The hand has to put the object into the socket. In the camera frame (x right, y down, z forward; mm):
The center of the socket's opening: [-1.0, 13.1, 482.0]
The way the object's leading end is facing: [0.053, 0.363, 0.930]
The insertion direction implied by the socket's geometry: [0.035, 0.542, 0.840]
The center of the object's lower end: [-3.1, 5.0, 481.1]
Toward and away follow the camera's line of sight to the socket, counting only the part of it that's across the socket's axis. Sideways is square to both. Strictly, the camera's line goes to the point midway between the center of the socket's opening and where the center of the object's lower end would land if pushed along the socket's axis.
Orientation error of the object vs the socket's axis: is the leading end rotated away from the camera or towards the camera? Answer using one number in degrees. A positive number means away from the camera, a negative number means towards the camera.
+11

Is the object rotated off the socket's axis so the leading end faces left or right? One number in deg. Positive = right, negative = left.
+2

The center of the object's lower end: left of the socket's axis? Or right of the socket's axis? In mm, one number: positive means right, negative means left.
-1.5

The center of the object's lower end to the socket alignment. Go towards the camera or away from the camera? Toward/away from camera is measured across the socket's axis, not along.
towards
